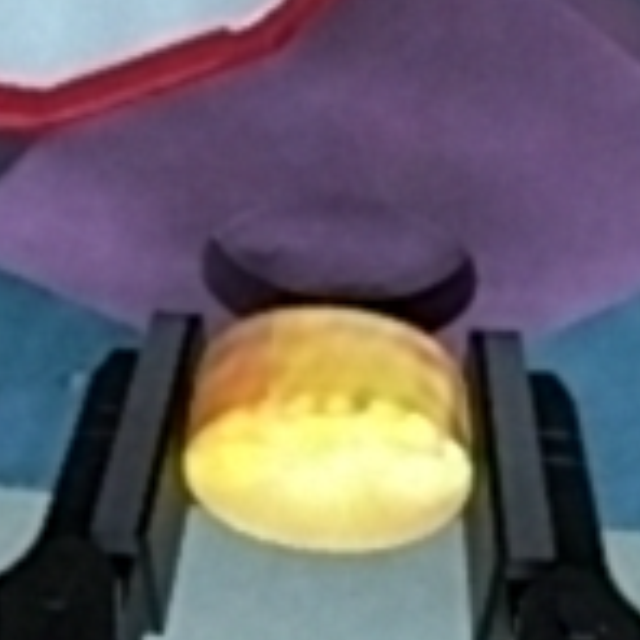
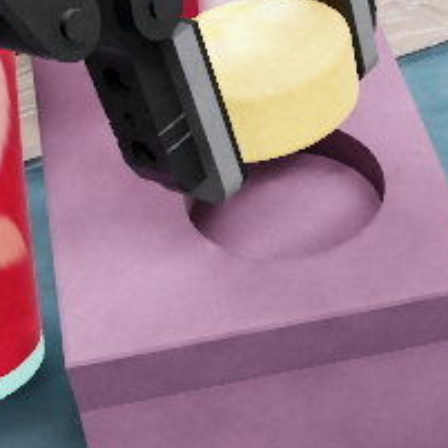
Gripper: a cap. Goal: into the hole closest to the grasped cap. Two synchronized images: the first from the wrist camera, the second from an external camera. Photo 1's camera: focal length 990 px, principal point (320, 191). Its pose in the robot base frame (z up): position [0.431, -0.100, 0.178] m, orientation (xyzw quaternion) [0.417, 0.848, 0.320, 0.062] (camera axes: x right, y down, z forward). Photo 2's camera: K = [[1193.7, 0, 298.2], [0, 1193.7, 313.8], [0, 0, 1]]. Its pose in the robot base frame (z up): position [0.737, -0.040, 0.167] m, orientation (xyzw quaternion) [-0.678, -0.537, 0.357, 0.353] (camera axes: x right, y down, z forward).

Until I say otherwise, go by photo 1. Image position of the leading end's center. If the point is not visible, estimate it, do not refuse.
(329, 386)

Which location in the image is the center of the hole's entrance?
(338, 281)

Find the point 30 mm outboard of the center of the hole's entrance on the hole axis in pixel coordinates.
(325, 462)

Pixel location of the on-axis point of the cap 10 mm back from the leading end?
(325, 445)

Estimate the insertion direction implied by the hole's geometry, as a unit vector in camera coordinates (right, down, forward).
[0.07, -0.79, 0.61]

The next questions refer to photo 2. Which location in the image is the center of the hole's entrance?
(283, 186)

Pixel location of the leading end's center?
(266, 111)

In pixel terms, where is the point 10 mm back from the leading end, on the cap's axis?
(257, 70)

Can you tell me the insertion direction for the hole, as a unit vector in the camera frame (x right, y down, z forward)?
[0.04, 0.64, 0.77]

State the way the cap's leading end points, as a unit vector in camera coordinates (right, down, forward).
[0.17, 0.72, 0.67]

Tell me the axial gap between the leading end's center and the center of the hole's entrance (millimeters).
19.9

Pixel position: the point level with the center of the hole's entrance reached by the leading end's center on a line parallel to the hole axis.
(272, 181)

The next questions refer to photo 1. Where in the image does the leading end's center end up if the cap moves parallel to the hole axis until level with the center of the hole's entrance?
(337, 270)

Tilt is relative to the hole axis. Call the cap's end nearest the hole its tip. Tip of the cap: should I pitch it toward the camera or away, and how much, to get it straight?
Toward, 10°

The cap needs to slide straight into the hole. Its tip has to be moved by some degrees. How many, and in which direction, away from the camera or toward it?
10 degrees, toward the camera.

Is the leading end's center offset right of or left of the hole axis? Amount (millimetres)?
0.2 mm left

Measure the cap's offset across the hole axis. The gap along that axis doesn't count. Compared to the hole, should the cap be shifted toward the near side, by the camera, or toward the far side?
Toward the far side, 3.2 mm.

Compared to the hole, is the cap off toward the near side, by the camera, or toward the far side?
Toward the near side, 3.2 mm.
